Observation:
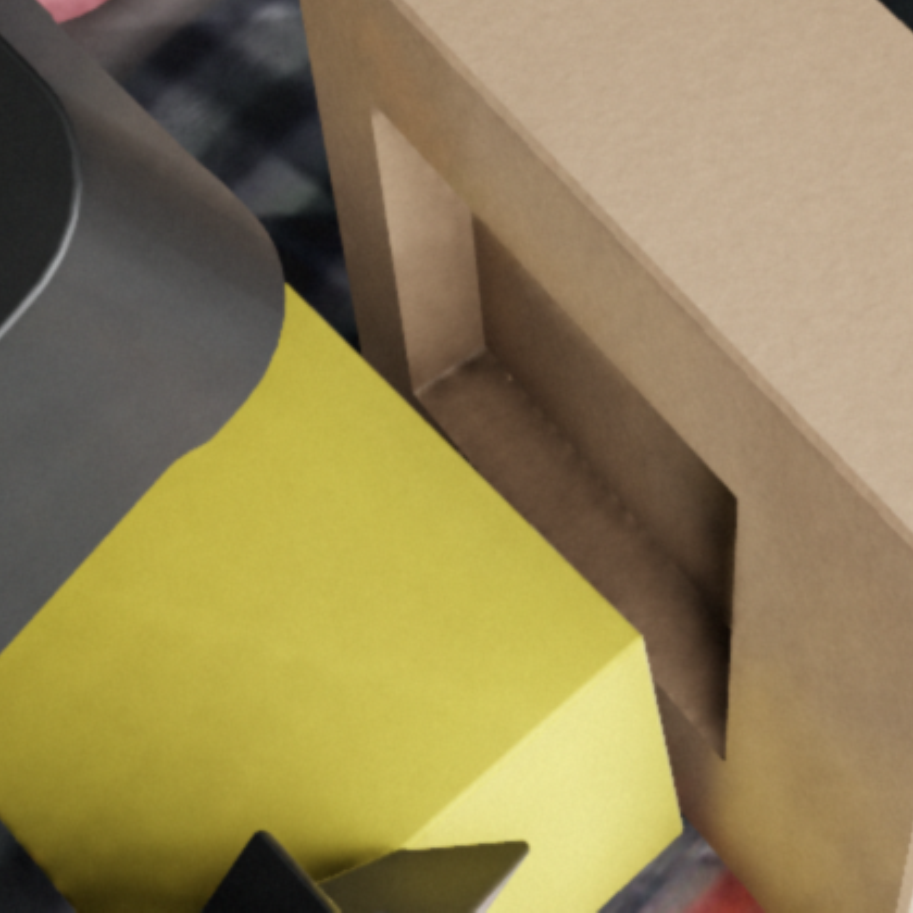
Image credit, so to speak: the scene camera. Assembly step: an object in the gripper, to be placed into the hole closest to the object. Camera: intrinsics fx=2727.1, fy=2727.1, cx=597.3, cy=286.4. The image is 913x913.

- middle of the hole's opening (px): [554, 444]
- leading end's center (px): [493, 565]
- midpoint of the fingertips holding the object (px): [312, 678]
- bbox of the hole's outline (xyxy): [368, 98, 737, 762]
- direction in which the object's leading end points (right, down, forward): [0.74, -0.62, 0.27]
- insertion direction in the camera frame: [0.79, -0.52, 0.32]
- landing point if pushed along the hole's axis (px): [547, 528]
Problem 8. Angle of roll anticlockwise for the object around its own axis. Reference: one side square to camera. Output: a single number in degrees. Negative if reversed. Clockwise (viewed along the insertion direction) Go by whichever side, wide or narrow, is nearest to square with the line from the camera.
23
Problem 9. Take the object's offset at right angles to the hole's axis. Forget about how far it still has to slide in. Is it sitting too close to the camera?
No
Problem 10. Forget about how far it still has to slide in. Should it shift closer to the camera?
Yes
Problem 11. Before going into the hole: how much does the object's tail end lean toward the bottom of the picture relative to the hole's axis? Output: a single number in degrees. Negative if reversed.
6
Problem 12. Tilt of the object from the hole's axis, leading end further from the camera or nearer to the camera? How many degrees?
nearer, 3°
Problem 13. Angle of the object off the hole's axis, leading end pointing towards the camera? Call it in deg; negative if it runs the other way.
3
